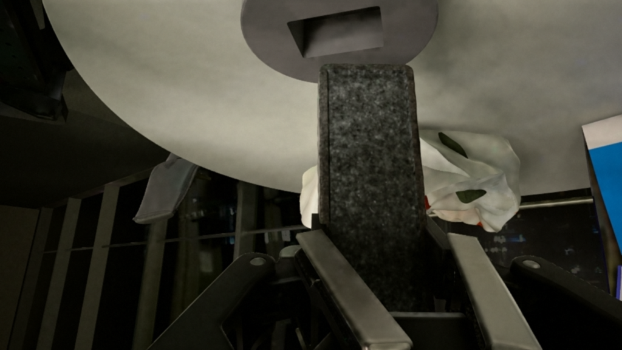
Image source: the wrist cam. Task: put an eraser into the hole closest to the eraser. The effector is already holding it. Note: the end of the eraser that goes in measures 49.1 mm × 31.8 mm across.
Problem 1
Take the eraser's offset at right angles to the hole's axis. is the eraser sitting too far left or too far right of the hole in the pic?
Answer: too far right

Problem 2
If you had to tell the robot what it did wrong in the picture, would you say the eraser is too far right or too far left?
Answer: I'd say it's too far right.

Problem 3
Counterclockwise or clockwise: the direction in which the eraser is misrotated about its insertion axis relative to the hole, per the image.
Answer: clockwise

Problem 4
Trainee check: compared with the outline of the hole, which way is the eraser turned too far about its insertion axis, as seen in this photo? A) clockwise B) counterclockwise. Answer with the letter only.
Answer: A
